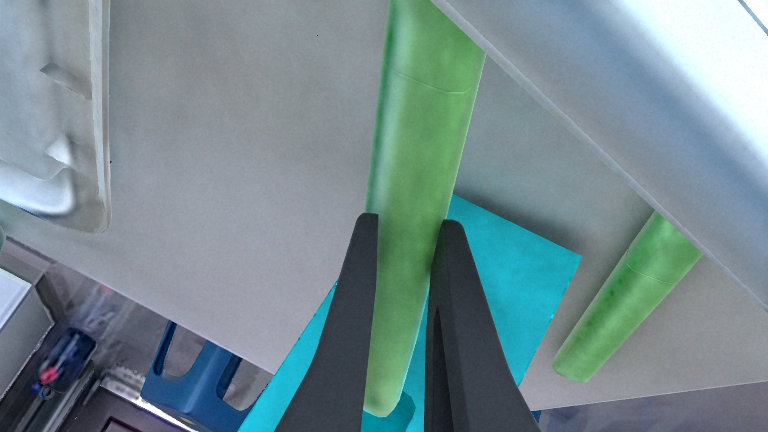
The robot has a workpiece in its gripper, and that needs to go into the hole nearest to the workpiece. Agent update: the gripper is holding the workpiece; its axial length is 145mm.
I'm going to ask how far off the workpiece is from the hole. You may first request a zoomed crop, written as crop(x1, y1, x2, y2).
crop(310, 222, 520, 432)
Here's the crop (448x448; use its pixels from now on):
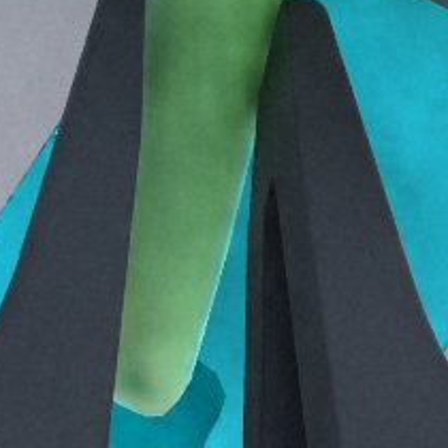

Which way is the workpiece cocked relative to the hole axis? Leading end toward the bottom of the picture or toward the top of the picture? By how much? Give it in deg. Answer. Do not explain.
13° down

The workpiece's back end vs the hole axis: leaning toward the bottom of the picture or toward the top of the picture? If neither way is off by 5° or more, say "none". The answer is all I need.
up

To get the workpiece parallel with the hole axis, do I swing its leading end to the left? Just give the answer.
no

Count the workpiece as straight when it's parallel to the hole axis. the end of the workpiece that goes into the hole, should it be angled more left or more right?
right

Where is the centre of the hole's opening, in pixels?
(144, 395)

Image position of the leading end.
(132, 378)

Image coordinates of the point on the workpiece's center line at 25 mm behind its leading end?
(151, 271)

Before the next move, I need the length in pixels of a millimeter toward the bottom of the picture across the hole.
7.8

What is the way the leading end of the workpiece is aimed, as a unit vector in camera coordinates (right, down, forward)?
[-0.10, 0.67, 0.74]

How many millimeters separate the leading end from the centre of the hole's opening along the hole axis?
Hard to tell from nearly end-on: about 0 to 17 mm. A look from the side would settle it.

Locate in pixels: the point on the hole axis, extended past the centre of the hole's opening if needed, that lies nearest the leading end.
(144, 379)

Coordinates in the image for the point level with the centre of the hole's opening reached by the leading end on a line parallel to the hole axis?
(133, 393)
